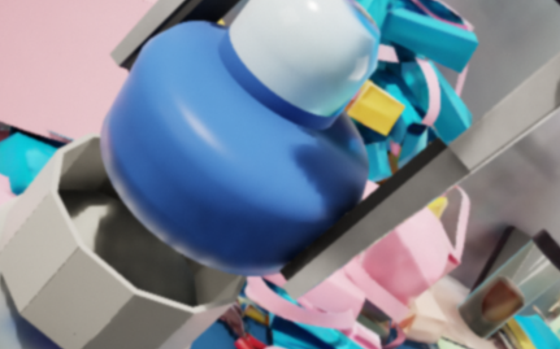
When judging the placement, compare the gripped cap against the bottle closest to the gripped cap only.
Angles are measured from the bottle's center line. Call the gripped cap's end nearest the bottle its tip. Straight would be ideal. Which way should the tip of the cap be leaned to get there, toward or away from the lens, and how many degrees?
Toward the lens, 11°
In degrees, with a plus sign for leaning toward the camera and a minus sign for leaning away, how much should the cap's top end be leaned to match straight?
-11°
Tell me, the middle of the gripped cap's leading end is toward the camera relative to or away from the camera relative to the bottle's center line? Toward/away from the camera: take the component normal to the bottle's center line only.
Away
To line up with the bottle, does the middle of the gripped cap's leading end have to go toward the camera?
Yes
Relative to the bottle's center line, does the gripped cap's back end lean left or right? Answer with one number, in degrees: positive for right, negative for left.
-4
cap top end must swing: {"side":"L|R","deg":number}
{"side":"R","deg":4}
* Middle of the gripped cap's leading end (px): [219, 173]
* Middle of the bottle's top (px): [161, 214]
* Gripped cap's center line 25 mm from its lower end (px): [274, 104]
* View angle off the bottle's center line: 57°
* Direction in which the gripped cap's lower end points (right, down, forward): [-0.59, 0.65, 0.48]
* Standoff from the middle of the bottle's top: 13 mm
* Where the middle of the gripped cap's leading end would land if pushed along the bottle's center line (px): [188, 206]
